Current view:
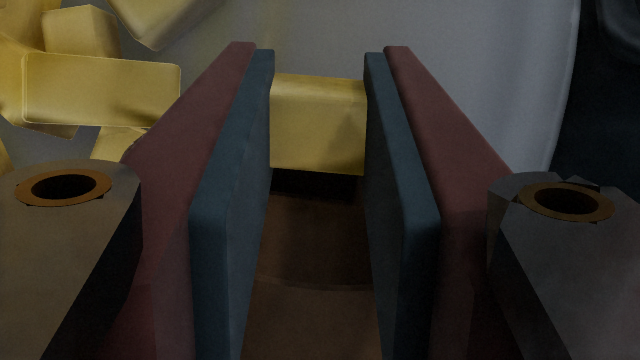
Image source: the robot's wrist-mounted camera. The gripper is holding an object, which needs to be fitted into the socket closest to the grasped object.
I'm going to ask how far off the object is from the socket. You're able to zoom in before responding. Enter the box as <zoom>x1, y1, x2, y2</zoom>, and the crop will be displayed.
<zoom>130, 0, 430, 300</zoom>
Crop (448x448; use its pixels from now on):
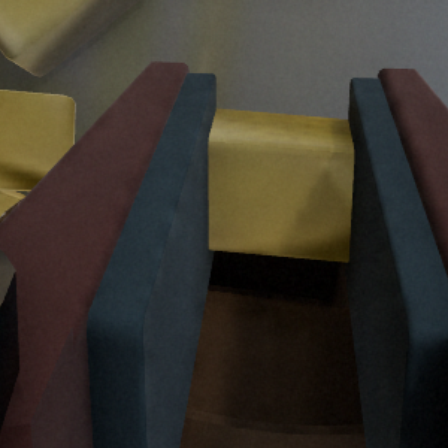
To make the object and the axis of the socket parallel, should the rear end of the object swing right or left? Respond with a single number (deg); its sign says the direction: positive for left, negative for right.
-6.1
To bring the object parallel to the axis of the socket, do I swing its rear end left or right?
right
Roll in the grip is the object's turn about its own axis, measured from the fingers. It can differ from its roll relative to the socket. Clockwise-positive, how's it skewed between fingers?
+3.8°
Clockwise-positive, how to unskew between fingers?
-3.8°
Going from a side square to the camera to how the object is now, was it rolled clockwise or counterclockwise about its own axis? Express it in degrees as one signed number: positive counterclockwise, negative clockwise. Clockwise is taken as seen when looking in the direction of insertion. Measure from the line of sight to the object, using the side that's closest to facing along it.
-3.5
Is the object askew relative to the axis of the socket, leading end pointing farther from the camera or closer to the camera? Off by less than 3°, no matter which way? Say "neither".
closer
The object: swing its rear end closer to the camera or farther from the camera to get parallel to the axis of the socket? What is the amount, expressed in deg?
3.7° closer
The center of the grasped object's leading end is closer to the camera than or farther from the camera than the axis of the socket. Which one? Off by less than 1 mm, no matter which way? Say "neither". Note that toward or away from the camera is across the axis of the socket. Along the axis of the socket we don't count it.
closer
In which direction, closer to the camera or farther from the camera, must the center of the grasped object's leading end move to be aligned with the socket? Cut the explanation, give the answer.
farther
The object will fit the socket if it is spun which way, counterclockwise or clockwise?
counterclockwise
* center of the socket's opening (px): (258, 266)
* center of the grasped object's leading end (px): (268, 235)
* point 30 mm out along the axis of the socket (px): (303, 13)
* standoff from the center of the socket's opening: 7.8 mm
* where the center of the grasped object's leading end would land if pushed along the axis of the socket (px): (257, 298)
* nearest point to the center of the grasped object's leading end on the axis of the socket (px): (268, 206)
